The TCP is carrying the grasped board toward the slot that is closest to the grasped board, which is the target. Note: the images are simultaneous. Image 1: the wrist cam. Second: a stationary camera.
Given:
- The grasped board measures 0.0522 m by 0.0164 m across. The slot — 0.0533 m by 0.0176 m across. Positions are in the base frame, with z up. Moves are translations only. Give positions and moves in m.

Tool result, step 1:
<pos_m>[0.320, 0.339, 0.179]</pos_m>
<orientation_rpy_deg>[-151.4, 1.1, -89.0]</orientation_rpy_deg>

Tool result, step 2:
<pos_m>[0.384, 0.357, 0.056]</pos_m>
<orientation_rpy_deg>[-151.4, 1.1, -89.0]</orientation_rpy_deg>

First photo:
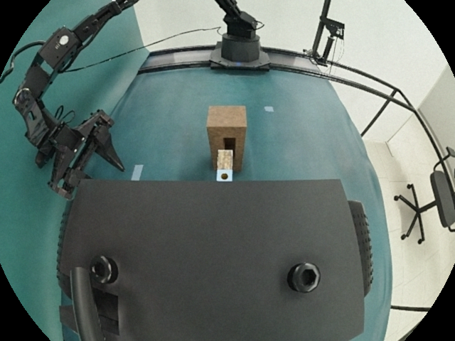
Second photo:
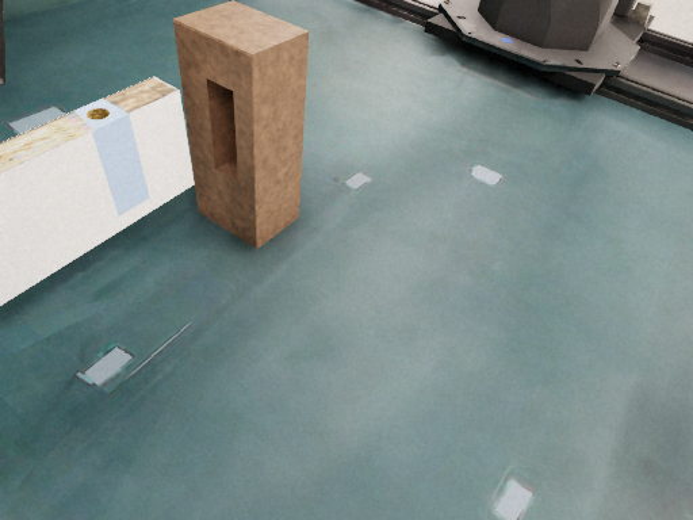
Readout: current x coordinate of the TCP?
0.384 m
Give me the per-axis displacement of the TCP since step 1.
[0.064, 0.018, -0.123]
